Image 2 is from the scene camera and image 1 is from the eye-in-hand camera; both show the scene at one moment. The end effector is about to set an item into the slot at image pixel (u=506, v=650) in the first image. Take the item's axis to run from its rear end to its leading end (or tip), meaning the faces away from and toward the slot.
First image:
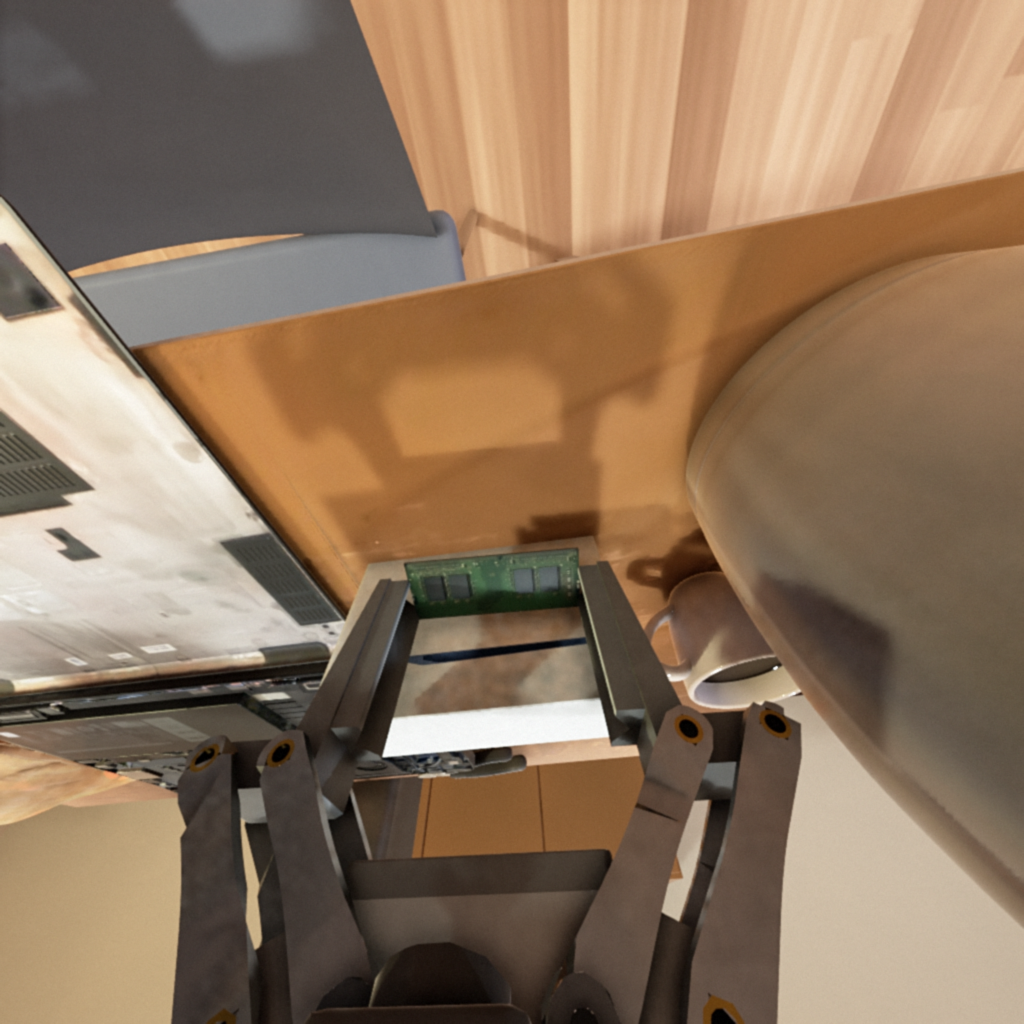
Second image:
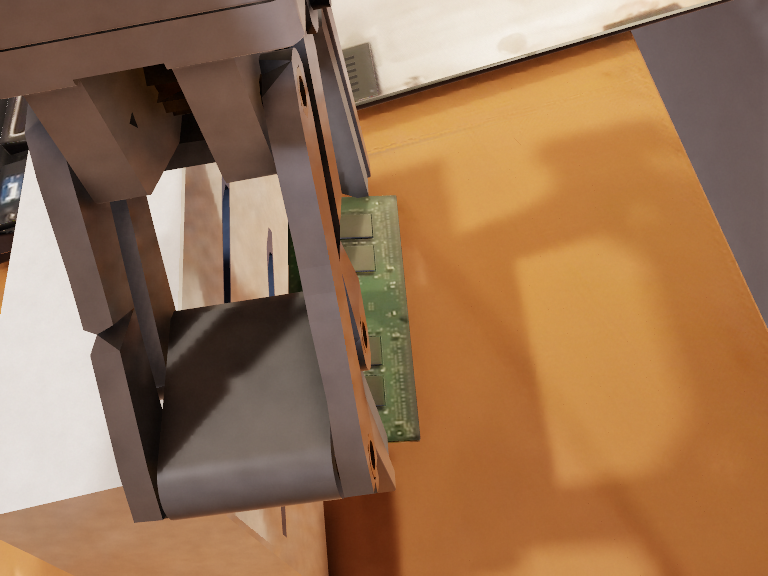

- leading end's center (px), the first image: [498, 612]
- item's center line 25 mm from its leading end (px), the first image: [491, 563]
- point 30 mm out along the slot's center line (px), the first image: [494, 610]
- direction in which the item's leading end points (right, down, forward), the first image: [0.10, 0.92, 0.38]
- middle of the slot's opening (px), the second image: [226, 302]
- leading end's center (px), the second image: [288, 311]
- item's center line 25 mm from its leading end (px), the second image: [392, 307]
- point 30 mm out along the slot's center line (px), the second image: [351, 269]
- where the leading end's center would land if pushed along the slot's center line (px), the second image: [247, 322]
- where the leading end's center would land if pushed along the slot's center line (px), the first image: [502, 626]

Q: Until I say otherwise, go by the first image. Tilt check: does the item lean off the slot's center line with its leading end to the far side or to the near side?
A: near side

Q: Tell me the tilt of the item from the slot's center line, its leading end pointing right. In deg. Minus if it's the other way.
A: -7

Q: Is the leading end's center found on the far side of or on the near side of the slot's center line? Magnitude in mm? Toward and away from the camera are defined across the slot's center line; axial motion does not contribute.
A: far side, 11.9 mm
